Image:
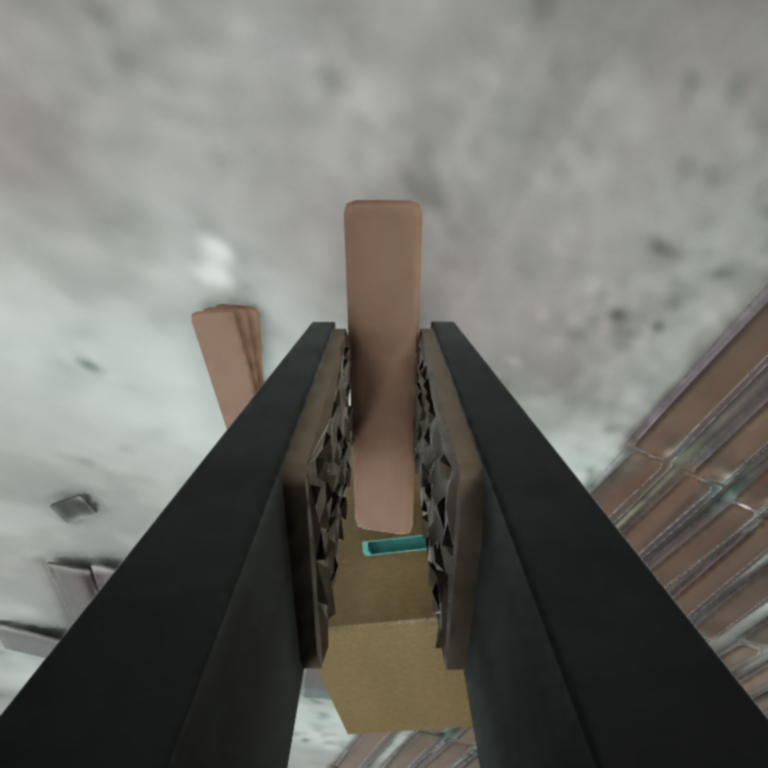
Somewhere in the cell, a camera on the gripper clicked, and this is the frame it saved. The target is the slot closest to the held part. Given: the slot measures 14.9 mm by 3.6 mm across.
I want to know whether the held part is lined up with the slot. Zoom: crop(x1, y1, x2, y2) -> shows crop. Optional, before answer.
crop(220, 360, 520, 660)
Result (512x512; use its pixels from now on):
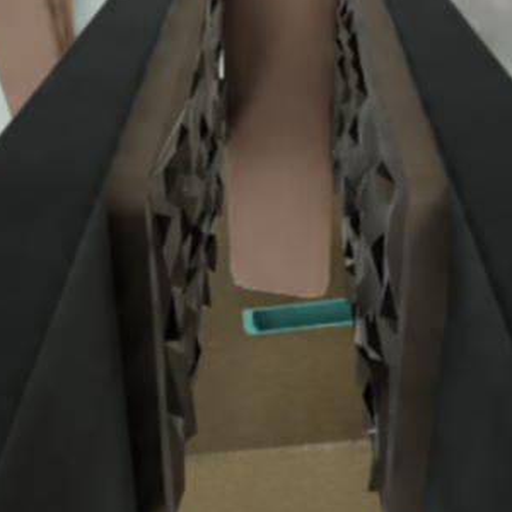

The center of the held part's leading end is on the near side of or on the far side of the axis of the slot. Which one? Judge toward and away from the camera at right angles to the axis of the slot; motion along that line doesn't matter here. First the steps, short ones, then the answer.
Leading end at x=278, y=293, slot at x=304, y=315
Gap along the axis ≈ 10.3 mm
Pushed straight in, it lands at x=293, y=347
Its miss has a component of 27.4 px to the near side
Scale that way ≈ 6.08 px/mm
Offset = 27.4 / 6.08 = 4.5 mm
=> Near side

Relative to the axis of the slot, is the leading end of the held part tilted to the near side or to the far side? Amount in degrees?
Near side, 3°

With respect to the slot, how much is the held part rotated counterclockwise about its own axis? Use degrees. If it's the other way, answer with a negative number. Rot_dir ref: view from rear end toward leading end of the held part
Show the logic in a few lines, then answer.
Across its leading end, its midline runs from x=232, y=286 to x=325, y=299
Matched to the slot, that would run from x=231, y=292 to x=326, y=294
So it's rolled about 9° clockwise
=> -9

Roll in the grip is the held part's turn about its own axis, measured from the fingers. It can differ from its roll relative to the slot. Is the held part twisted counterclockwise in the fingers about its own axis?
No

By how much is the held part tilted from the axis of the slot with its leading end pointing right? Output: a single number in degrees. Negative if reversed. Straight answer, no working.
-11

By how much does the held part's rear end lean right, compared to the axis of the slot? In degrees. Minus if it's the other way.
11
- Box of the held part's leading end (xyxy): [232, 283, 324, 301]
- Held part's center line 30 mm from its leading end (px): x=277, y=80
